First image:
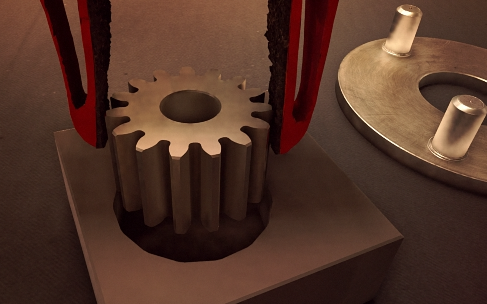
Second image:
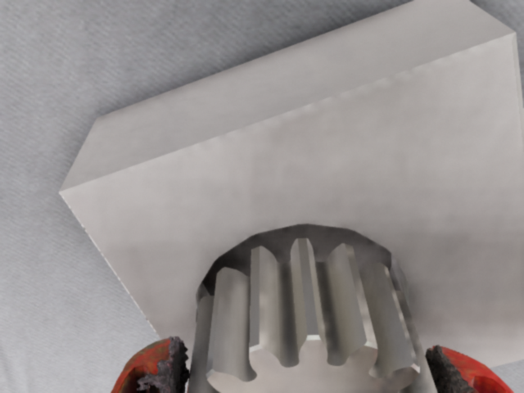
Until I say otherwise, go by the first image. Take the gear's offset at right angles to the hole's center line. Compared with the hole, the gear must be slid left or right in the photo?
Right
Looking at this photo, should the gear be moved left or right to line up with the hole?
It should be moved right.
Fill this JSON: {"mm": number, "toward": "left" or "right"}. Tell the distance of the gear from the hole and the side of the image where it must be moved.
{"mm": 0.8, "toward": "right"}
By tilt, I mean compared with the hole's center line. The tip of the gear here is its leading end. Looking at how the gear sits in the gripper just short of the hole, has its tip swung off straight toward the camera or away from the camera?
Its tip has swung 2.1° toward the camera.
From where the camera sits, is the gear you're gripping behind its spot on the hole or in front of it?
Behind
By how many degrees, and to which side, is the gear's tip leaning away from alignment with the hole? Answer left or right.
2.1 degrees, right
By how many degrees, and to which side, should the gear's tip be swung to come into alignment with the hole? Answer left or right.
2.1 degrees, left
